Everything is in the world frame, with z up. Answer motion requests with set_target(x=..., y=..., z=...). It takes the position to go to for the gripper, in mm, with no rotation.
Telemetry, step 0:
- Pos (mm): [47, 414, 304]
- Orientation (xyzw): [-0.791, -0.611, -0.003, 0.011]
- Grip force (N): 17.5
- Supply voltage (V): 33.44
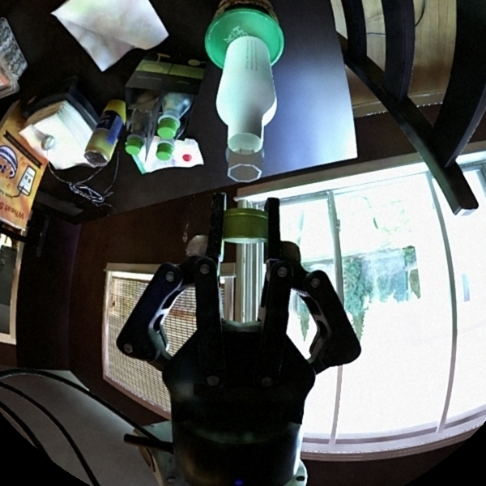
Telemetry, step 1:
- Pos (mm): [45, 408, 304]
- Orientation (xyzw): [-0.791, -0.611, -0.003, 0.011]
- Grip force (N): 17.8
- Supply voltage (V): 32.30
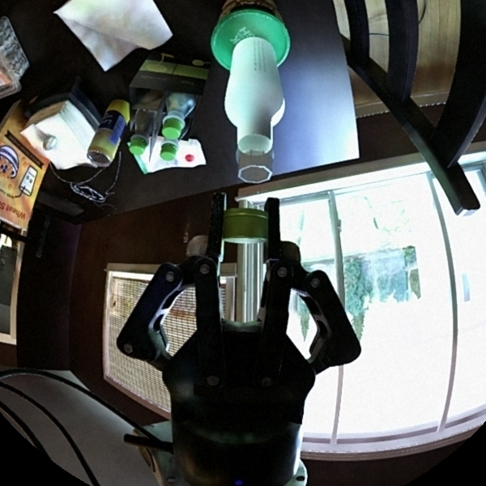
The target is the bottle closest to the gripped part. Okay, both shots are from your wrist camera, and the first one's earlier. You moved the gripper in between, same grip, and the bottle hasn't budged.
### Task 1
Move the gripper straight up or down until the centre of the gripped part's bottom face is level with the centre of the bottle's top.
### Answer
set_target(x=45, y=408, z=277)
